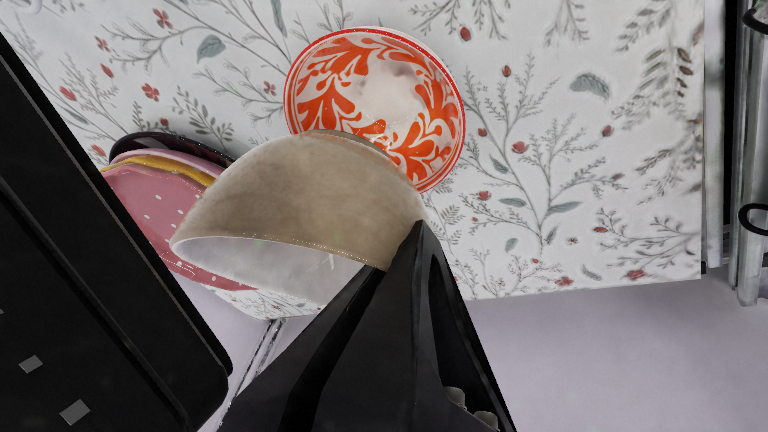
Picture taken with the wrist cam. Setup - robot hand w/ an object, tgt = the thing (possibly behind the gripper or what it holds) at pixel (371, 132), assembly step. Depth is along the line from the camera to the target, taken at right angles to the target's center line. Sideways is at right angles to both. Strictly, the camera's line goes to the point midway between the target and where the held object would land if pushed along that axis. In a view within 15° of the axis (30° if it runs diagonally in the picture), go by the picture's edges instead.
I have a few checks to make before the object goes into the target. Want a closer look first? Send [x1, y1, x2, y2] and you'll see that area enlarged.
[220, 0, 640, 420]
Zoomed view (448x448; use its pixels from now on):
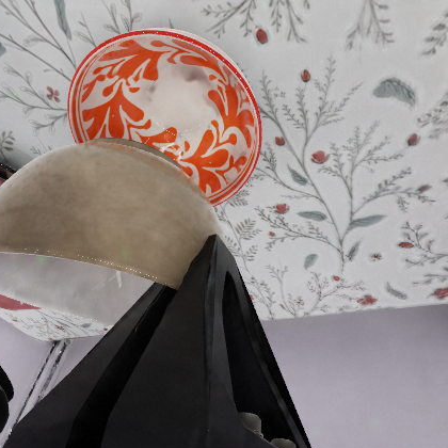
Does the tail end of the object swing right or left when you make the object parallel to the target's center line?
Left
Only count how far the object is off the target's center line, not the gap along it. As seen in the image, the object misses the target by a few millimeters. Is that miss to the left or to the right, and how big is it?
To the left, 6 mm
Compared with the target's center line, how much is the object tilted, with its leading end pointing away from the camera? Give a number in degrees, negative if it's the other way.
-15
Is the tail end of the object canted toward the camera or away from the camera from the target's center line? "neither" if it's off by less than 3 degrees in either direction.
Away
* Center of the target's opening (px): (161, 141)
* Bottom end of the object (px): (130, 176)
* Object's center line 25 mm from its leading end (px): (118, 220)
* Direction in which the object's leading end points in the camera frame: [0.16, -0.90, 0.41]
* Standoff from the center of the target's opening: 36 mm
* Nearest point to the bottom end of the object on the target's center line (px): (143, 179)
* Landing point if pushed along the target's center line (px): (149, 138)
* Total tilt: 18 degrees
